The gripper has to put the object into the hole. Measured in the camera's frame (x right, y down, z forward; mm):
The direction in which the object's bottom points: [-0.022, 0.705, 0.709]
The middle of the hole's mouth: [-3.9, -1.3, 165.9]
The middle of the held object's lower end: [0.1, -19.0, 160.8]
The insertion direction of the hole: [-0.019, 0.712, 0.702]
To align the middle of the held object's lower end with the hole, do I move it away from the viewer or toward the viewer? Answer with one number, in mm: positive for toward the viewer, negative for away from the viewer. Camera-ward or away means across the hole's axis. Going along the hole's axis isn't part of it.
8.8
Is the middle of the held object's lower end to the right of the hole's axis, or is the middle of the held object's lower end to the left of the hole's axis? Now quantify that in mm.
right, 3.7 mm
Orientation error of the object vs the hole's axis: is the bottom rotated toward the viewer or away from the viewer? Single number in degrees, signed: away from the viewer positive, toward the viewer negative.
1
